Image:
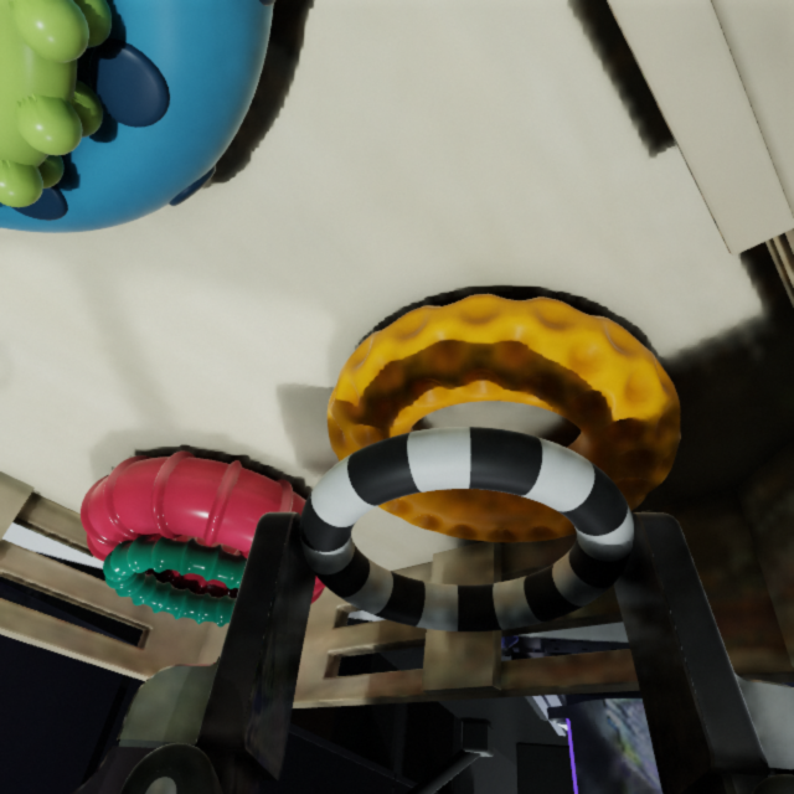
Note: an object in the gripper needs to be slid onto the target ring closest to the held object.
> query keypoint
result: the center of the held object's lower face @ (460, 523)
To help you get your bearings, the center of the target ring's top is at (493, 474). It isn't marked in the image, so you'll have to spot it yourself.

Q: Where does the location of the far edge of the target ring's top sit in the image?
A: (488, 545)
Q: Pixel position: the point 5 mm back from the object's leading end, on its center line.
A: (461, 546)
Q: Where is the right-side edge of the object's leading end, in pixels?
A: (615, 523)
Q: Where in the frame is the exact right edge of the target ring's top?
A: (658, 483)
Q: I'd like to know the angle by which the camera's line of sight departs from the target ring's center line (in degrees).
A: 57 deg
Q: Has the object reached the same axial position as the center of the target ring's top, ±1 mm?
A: No
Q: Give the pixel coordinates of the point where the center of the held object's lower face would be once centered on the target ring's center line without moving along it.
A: (492, 571)
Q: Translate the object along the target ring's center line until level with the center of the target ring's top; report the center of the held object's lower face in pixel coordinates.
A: (466, 421)
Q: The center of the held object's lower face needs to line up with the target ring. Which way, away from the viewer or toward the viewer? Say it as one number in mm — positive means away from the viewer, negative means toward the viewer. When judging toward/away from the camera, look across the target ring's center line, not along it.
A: 21
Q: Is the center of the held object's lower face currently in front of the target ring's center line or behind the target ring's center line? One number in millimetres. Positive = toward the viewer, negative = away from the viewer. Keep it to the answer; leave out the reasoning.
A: 21
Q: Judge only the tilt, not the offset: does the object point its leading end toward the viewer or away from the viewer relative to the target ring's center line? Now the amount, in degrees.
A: Away, 5 deg
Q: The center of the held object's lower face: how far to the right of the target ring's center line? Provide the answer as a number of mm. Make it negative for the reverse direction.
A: -7
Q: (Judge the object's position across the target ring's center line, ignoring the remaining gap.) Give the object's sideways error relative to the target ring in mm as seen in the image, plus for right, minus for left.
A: -7 mm
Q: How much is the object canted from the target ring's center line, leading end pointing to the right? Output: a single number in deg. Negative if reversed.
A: -5
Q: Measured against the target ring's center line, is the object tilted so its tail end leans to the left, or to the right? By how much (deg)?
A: Right, 5 deg
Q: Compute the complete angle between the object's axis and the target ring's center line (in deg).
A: 7 deg
